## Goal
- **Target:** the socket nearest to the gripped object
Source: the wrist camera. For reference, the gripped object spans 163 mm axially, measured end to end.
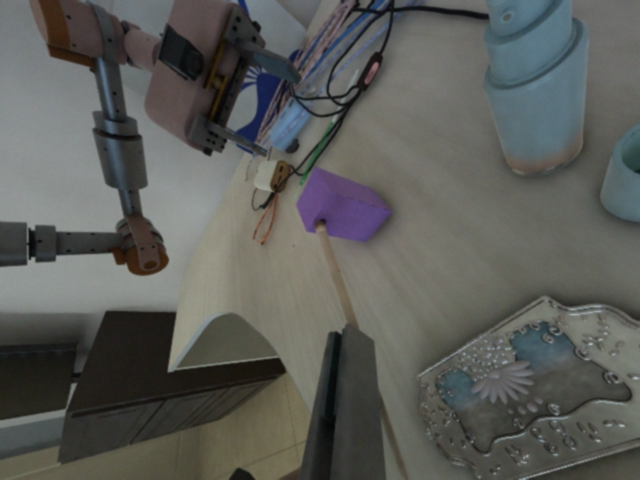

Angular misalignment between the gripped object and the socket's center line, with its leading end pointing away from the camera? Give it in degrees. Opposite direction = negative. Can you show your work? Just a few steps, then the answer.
Leading end at x=318, y=222
50 mm back along its center line: x=335, y=271
If it were straight, that would be at x=338, y=265
The difference has a component of 4.7 px away from the camera
At about 0.69 px/mm, that's 4.7 / 0.69 = 6.8 mm
Its tail end leans asin(6.8 / 50) = 8° that way, so its leading end points towards the camera
Answer: -8
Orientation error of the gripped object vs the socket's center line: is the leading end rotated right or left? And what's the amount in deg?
Right, 5°
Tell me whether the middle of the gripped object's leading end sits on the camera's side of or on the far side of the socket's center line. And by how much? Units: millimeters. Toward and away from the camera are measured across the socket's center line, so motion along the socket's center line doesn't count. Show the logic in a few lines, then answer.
Leading end at x=318, y=222, socket at x=321, y=223
Gap along the axis ≈ 1.0 mm
Pushed straight in, it lands at x=317, y=221
Its miss has a component of 3.1 px towards the camera
Scale that way ≈ 0.77 px/mm
Offset = 3.1 / 0.77 = 4.0 mm
Answer: Camera's side, 4.0 mm
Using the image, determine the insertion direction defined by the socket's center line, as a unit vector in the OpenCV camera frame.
[-0.31, -0.70, 0.64]
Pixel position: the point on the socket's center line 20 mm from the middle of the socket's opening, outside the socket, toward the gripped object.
x=328, y=238
